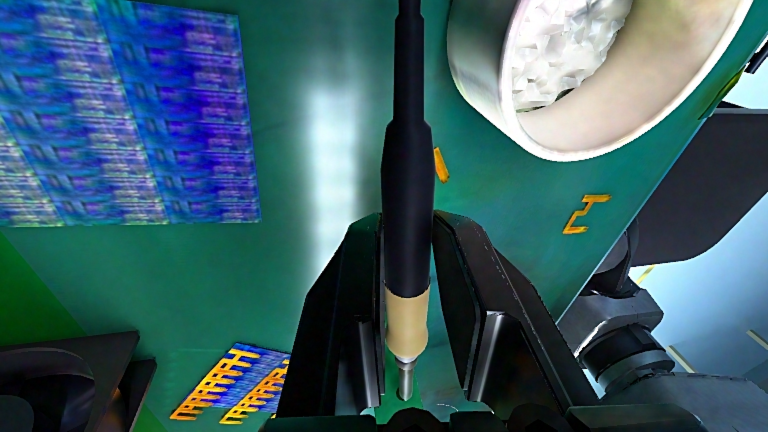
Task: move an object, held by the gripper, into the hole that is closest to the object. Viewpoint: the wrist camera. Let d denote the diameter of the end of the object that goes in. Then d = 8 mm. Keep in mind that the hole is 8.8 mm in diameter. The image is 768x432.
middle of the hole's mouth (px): [402, 393]
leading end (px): [405, 399]
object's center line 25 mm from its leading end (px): [405, 383]
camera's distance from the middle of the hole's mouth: 23.2 cm
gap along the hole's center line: 1.9 mm
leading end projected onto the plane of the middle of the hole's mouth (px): [405, 401]

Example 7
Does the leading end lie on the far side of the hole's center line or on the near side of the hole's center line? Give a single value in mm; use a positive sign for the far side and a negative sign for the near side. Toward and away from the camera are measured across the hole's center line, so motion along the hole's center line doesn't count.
-4.6

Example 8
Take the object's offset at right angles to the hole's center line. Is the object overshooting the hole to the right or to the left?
right

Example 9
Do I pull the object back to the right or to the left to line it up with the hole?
left

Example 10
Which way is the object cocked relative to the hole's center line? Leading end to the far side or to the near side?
far side
